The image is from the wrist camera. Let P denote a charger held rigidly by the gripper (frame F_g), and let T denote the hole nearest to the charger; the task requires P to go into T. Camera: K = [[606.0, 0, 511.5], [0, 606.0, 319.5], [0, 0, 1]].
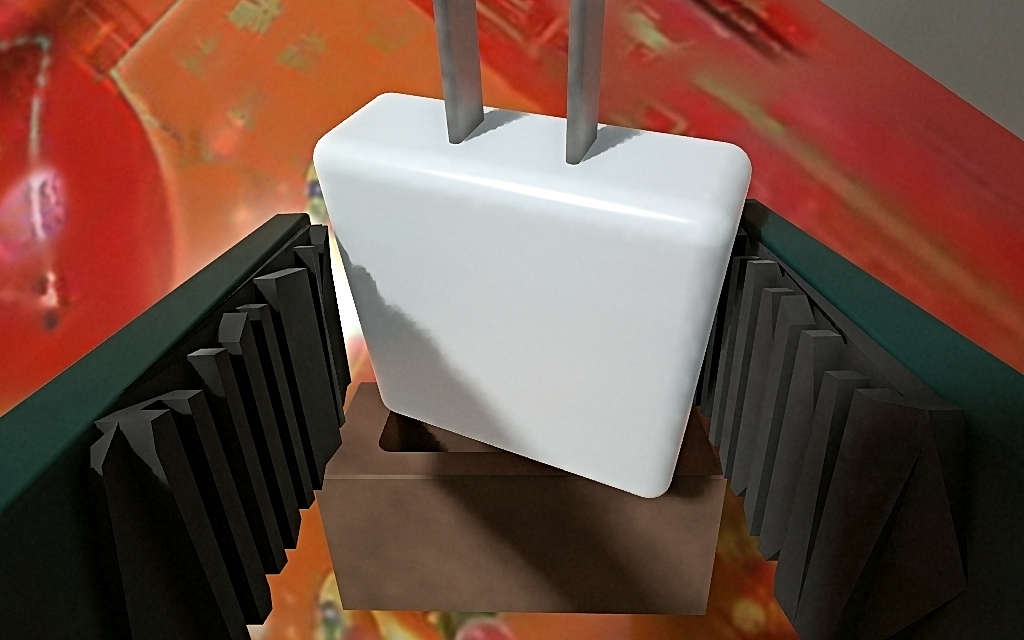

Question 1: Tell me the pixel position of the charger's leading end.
(530, 417)
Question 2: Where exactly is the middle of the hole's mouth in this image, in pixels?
(509, 421)
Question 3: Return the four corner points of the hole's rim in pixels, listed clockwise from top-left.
(396, 394), (629, 393), (643, 451), (374, 452)
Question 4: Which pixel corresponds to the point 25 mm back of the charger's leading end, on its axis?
(526, 293)
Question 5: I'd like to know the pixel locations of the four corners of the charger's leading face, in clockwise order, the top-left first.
(430, 347), (683, 422), (659, 508), (382, 413)
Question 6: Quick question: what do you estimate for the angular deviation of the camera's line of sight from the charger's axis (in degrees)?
38
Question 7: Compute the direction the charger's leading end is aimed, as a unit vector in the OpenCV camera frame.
[0.04, 0.73, 0.68]
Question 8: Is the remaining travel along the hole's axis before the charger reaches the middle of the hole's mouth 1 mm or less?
No
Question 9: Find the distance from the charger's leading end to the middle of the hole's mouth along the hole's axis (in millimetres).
10.7
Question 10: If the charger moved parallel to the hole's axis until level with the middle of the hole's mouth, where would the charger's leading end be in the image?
(531, 472)
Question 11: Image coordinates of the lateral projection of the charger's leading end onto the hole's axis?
(507, 370)
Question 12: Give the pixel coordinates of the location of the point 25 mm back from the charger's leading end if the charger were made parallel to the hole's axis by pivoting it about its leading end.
(526, 265)
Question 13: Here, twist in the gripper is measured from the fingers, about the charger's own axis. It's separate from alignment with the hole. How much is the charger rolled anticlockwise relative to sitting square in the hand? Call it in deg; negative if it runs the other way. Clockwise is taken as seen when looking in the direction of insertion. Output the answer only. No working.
-24
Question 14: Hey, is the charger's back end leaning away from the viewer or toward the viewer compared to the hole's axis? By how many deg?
16 degrees toward
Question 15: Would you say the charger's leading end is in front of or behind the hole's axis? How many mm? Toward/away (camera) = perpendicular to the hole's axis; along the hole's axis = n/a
13.9 mm in front
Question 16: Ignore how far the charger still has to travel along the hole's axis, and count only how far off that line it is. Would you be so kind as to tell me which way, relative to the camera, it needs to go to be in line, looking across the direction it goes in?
Away from the camera
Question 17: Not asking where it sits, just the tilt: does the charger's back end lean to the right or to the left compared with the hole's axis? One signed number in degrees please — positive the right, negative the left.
0
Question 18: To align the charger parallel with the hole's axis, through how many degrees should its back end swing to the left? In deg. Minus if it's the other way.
0
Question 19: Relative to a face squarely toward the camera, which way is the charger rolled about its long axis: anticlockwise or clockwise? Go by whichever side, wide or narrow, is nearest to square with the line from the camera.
Clockwise
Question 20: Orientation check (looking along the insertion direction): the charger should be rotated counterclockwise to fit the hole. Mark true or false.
True
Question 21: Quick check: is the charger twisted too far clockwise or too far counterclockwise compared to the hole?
clockwise
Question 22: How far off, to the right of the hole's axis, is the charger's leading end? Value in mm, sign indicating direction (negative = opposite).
3.4
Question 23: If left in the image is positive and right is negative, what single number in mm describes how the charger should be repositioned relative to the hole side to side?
+3.4 mm
